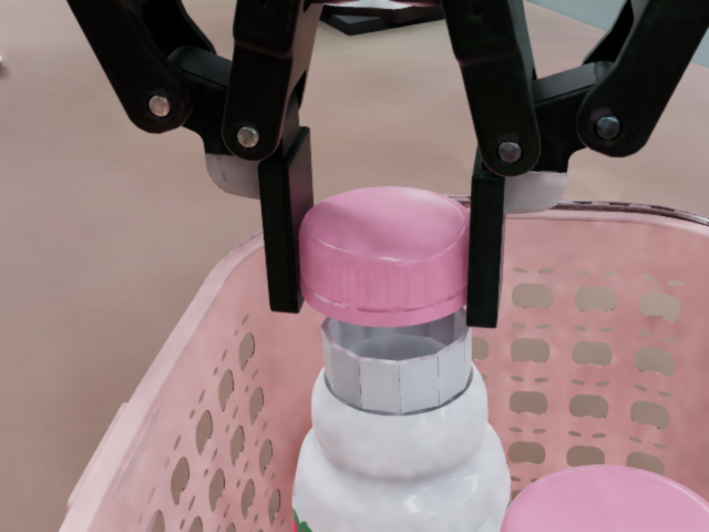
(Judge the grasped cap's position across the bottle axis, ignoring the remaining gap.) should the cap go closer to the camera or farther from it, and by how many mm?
closer to the camera, 3 mm
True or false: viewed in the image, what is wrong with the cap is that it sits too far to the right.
False
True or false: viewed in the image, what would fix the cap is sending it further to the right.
True
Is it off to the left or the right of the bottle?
left
